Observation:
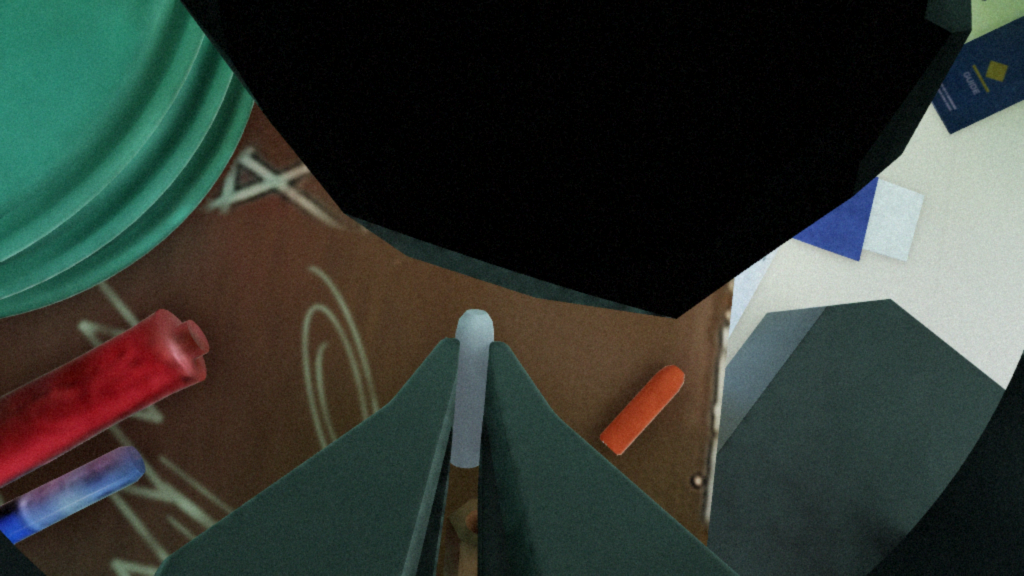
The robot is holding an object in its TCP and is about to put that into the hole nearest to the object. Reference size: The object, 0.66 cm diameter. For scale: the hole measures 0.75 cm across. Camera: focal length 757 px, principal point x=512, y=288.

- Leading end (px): x=465, y=460
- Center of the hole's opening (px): x=486, y=521
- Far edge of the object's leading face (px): x=466, y=452
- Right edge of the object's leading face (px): x=483, y=462
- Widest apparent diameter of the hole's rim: 43 px
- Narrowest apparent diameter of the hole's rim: 28 px
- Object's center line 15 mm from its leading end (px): x=471, y=383
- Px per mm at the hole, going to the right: 5.6
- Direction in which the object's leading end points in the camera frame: [-0.08, 0.97, 0.24]
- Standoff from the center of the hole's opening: 8 mm
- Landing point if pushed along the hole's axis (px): x=462, y=499
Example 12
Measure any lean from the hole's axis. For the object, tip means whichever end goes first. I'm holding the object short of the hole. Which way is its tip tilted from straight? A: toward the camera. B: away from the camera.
A
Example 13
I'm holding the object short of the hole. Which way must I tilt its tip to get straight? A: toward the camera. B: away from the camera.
B
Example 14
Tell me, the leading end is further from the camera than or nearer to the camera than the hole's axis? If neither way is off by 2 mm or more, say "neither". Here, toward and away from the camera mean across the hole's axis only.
Further
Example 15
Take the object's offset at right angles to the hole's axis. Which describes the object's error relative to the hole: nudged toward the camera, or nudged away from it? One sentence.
It's nudged away from the camera.
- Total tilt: 7°
